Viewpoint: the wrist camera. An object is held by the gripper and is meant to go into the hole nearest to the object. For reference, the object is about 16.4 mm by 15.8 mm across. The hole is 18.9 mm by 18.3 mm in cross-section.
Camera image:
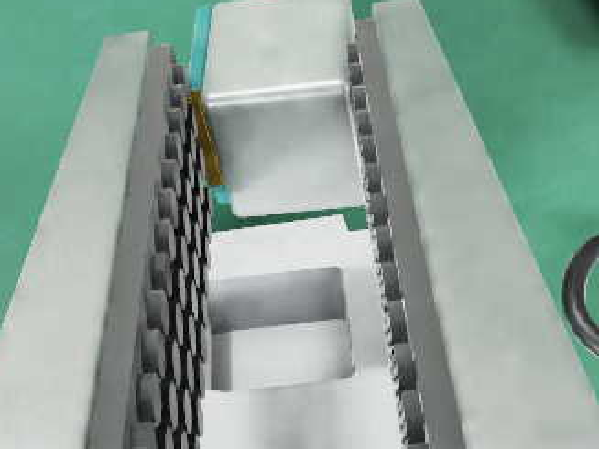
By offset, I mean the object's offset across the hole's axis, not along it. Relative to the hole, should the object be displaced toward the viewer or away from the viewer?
Away from the viewer

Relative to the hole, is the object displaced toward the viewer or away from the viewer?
Toward the viewer

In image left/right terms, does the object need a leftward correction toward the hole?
Yes

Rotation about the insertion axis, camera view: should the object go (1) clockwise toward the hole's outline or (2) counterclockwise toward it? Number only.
2

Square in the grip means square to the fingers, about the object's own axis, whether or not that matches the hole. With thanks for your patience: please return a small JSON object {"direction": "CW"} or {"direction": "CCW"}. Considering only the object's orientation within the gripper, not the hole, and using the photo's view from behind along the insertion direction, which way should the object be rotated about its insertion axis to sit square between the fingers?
{"direction": "CCW"}

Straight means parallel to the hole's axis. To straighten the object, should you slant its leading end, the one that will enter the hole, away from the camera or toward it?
toward

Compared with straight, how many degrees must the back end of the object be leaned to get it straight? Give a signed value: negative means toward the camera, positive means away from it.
+3.9°

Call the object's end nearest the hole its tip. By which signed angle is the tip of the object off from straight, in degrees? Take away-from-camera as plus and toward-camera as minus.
+3.9°

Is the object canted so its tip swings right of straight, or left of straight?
Right
